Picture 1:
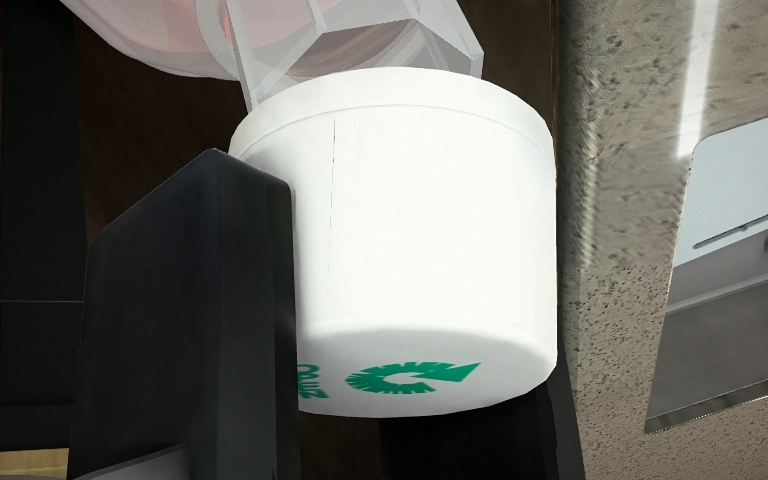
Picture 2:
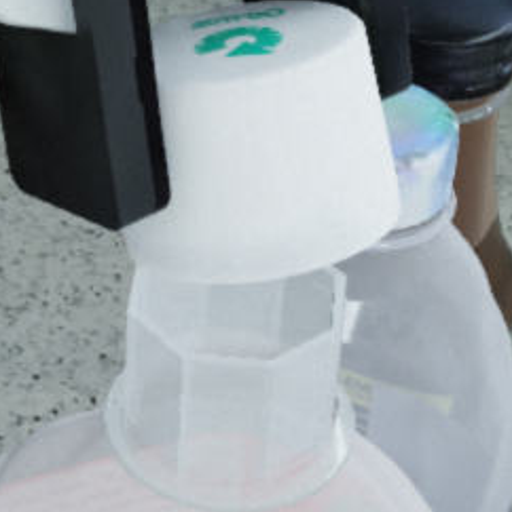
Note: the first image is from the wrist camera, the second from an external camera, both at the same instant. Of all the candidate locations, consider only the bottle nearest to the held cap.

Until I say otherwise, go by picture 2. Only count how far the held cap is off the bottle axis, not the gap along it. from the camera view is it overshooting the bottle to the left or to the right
to the right

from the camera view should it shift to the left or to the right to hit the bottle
to the left

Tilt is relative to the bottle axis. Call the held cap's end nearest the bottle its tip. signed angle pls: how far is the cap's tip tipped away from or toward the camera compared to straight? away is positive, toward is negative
-14°

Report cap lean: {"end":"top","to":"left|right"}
{"end":"top","to":"left"}
